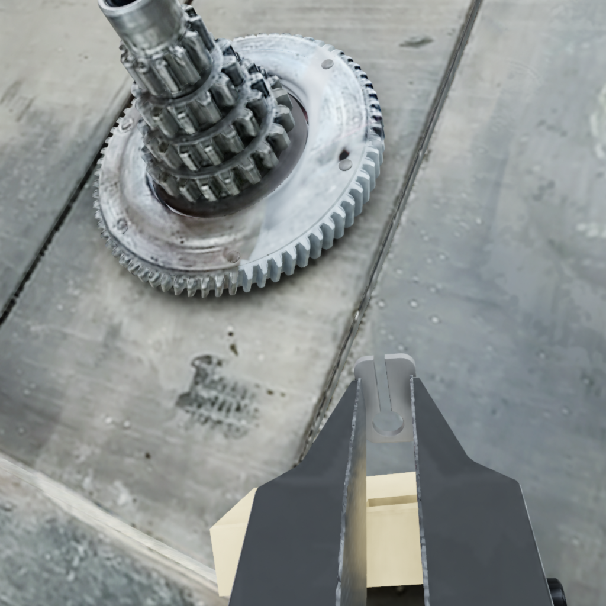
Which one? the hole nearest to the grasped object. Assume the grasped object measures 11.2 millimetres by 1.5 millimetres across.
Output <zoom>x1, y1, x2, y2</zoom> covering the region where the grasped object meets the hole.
<zoom>260, 320, 510, 570</zoom>
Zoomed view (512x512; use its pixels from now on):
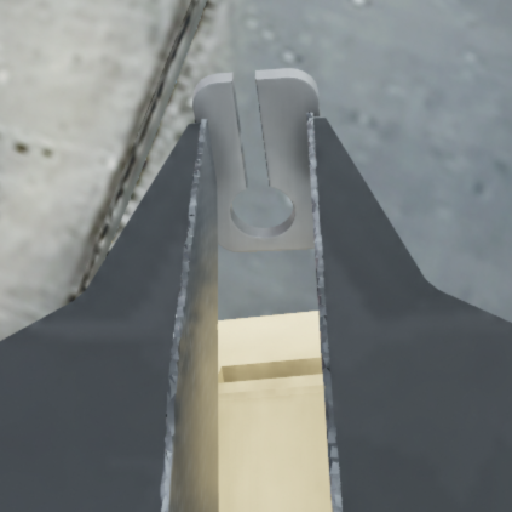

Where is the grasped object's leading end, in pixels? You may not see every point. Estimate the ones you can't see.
(274, 247)

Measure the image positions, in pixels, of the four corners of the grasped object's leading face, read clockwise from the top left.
(218, 244), (331, 239), (331, 249), (217, 254)

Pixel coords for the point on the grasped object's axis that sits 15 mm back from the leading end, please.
(256, 113)

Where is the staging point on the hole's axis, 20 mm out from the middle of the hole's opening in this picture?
(262, 155)

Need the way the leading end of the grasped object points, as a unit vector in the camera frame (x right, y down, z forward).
[0.17, 0.90, 0.41]

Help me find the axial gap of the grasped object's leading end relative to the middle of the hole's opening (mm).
11 mm

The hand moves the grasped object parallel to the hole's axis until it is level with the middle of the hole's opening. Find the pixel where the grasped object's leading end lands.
(293, 366)

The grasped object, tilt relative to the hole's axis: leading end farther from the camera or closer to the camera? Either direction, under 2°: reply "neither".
farther

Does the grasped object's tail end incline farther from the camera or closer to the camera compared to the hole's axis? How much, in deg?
closer, 28°

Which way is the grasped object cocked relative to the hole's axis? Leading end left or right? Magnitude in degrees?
left, 1°
